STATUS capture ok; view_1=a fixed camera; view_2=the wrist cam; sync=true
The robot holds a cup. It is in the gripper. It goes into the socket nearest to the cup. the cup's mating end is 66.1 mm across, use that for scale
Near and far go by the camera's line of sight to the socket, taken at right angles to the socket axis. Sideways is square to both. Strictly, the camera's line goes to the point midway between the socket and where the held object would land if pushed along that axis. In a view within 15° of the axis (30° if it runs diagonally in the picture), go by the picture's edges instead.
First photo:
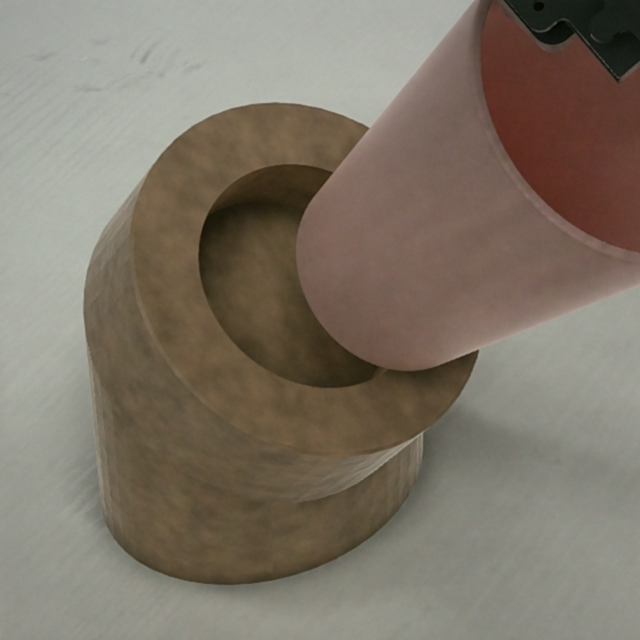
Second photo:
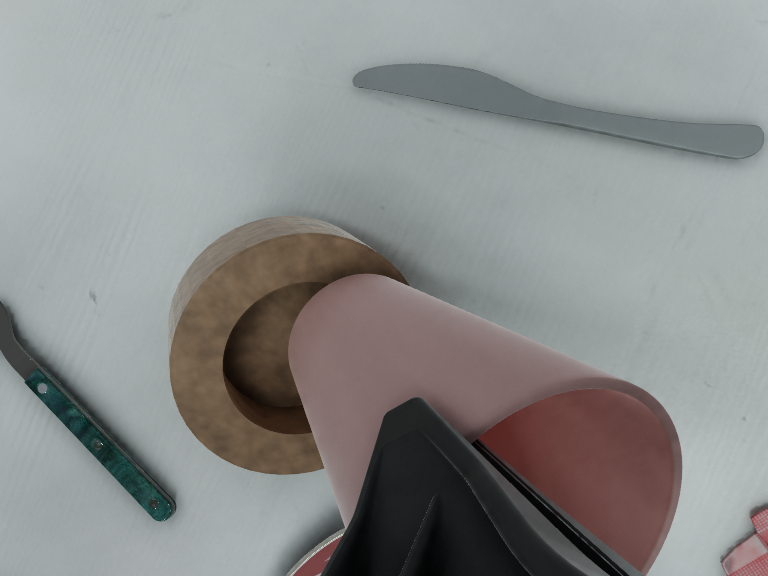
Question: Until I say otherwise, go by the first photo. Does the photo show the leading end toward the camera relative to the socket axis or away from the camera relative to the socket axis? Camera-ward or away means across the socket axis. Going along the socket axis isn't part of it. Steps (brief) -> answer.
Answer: The first photo: leading end at (389, 271), socket at (312, 274)
The second photo: leading end at (357, 341), socket at (306, 360)
Let g be the gap along the axis, d the offset away from the first photo's camera, and s the offset downward in the first photo
s ≈ 14.7 mm
In the first photo it looks 16.2 mm out along the axis: 0.55 g + 0.84 d - 0.02 s = 16.2
In the second photo it looks 4.1 mm out along the axis: 0.44 g - 0.51 d + 0.74 s = 4.1
Solving: g = 4.2 mm, d = 16.9 mm
So: away
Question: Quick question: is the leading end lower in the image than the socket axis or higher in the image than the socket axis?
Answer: lower
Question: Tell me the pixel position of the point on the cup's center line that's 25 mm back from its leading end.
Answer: (430, 240)
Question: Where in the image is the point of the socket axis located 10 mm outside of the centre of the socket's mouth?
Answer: (326, 260)
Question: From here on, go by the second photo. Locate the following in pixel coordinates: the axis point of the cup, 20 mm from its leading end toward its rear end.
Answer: (375, 360)
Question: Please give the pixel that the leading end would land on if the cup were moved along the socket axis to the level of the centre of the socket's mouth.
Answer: (354, 337)
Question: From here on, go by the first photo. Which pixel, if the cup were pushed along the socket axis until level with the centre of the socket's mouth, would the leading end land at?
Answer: (383, 276)
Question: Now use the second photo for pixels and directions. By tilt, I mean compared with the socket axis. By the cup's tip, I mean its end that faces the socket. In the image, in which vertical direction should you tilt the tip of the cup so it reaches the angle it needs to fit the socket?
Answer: Down
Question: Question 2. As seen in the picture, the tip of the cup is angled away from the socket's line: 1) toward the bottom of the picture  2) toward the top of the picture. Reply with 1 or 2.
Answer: 2
